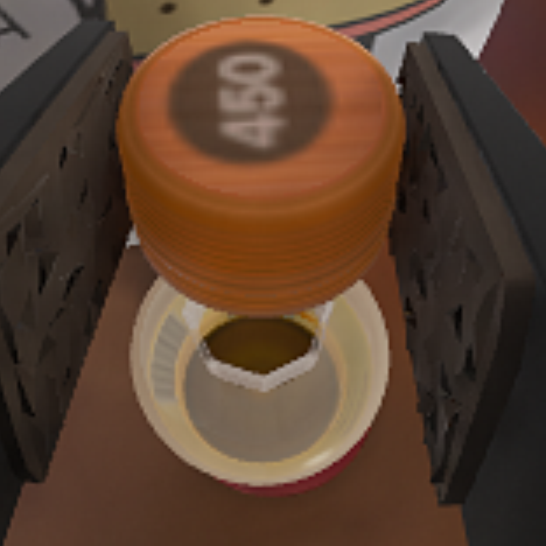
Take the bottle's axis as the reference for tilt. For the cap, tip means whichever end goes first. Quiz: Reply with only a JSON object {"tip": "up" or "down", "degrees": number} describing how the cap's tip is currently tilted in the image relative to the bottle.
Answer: {"tip": "down", "degrees": 15.6}
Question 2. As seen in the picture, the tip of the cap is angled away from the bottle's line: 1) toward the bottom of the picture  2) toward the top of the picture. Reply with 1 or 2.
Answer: 1
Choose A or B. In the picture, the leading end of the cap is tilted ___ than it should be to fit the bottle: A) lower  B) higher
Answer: A
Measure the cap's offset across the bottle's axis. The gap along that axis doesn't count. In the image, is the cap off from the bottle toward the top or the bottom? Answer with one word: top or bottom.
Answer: top
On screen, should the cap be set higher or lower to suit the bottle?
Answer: lower
